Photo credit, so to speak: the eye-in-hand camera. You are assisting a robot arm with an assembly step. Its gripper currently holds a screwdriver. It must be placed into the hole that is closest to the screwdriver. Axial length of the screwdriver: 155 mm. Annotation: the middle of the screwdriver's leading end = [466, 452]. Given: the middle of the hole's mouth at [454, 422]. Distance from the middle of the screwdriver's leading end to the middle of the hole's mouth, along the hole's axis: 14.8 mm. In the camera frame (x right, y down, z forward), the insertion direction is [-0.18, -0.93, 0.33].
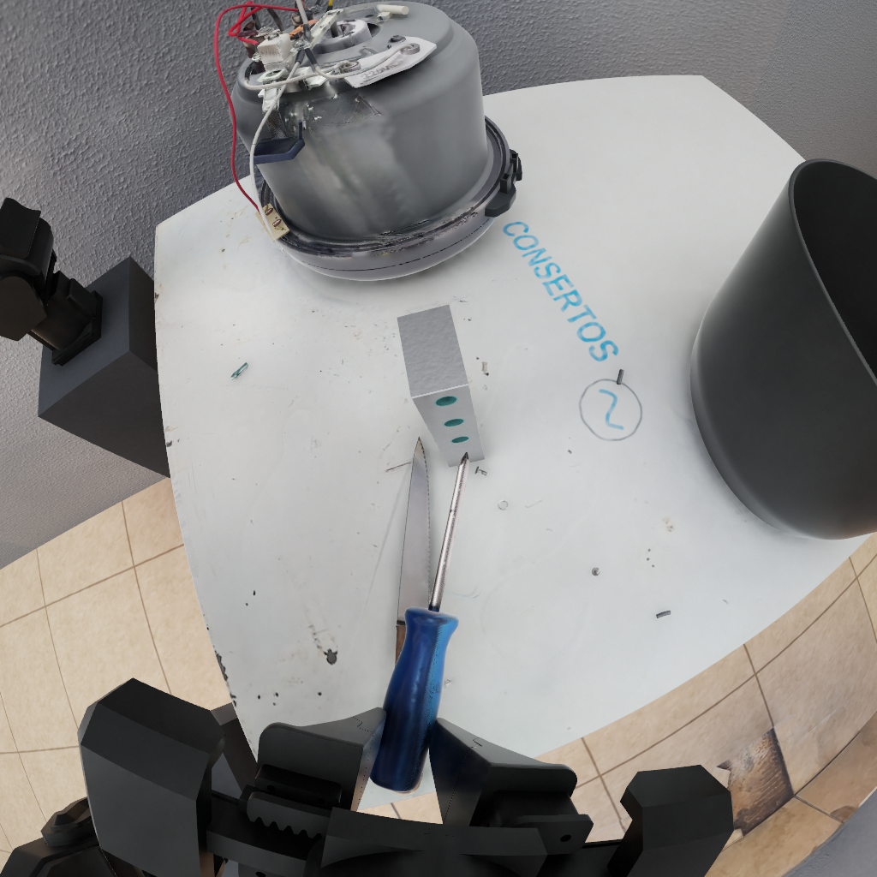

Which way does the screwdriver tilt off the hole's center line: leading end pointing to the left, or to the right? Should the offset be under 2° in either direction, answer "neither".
right

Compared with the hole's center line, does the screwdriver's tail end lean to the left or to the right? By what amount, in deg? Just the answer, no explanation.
23° left

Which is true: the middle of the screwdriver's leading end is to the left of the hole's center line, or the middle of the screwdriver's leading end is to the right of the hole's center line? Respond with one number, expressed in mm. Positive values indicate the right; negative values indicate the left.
2.8

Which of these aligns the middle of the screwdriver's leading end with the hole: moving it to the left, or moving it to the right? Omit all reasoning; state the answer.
left

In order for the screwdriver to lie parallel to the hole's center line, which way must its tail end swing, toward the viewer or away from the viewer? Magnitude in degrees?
1° toward

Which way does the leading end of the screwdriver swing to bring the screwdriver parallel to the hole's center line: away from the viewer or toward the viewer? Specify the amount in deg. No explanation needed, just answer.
1° away
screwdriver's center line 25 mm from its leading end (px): [455, 507]
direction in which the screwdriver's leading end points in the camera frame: [0.21, -0.94, 0.27]
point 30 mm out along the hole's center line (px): [467, 486]
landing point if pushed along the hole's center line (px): [460, 421]
